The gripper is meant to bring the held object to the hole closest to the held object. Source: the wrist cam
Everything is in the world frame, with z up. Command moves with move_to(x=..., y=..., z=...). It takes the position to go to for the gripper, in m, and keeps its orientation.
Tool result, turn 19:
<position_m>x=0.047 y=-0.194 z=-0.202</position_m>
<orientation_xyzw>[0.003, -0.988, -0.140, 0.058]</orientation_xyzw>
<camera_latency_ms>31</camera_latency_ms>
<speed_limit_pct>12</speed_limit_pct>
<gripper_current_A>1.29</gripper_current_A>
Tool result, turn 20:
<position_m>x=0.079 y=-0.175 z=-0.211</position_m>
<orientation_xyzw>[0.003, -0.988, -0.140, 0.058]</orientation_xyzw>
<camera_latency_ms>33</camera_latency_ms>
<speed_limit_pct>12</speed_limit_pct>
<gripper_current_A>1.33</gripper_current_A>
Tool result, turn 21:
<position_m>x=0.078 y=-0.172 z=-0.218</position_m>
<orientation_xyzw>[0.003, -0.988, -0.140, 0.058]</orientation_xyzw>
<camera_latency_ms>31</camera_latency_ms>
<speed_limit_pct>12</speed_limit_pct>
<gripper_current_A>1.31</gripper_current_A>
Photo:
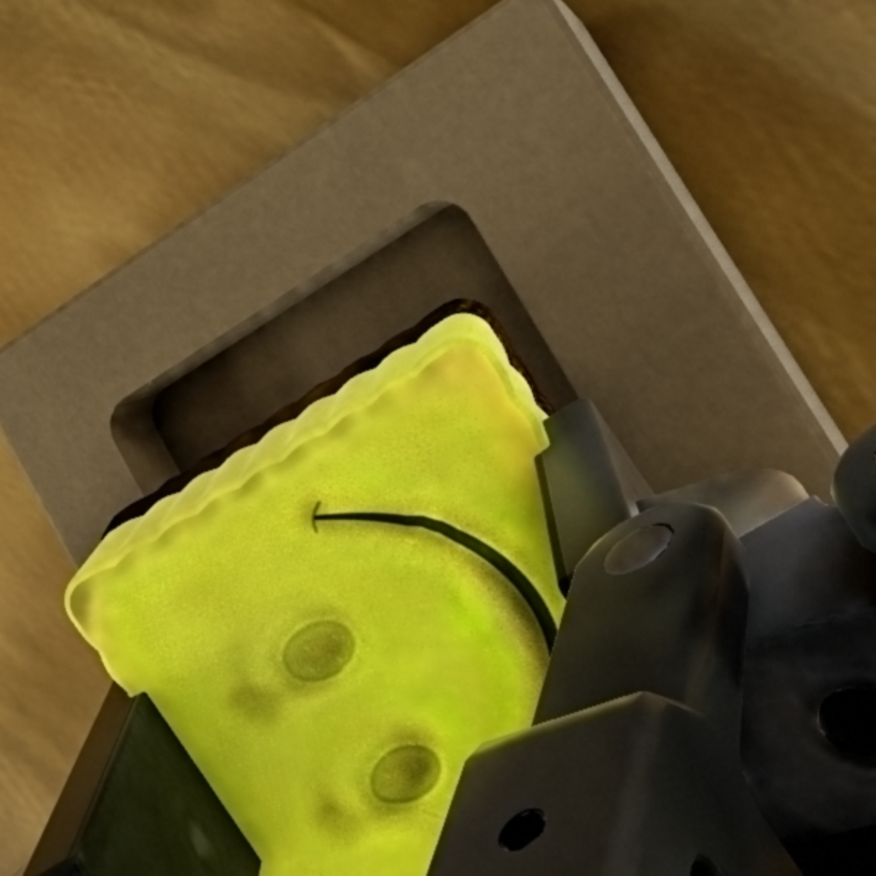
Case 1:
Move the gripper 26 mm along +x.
move_to(x=0.104, y=-0.172, z=-0.218)
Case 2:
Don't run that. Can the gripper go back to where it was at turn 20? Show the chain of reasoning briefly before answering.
Now at x=0.078 y=-0.172 z=-0.218
Move by x=0.001 y=-0.003 z=0.007
x: 0.078 + 0.001 = 0.079
y: -0.172 - 0.003 = -0.175
z: -0.218 + 0.007 = -0.211
So: move_to(x=0.079, y=-0.175, z=-0.211)
